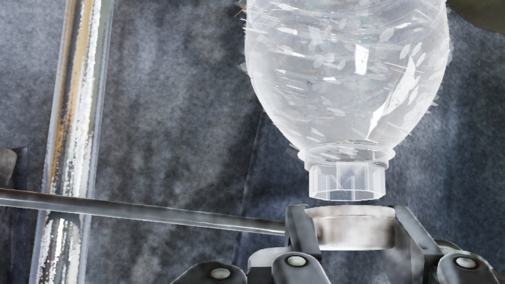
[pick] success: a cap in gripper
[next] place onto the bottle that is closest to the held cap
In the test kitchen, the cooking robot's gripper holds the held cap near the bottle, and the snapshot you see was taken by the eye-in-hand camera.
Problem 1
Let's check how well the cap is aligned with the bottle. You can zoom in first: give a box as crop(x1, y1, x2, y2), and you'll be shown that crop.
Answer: crop(280, 154, 410, 284)
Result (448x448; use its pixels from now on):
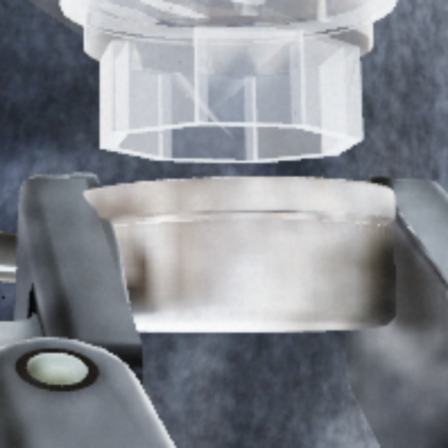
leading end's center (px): [232, 194]
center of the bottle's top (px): [228, 143]
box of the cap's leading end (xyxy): [76, 176, 392, 209]
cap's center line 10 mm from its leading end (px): [237, 305]
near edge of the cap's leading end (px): [232, 176]
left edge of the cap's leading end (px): [77, 197]
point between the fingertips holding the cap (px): [218, 272]
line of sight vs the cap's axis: 84°
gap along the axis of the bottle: 3.5 mm
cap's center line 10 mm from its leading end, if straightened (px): [235, 305]
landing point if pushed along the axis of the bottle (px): [232, 156]
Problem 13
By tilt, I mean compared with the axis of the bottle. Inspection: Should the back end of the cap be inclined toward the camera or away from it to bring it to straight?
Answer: The back end should be inclined 2° toward the camera.
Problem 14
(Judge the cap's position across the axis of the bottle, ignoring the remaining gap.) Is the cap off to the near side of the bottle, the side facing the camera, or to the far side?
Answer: far
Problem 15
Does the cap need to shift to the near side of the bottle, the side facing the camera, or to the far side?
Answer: near
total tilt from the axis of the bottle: 2°
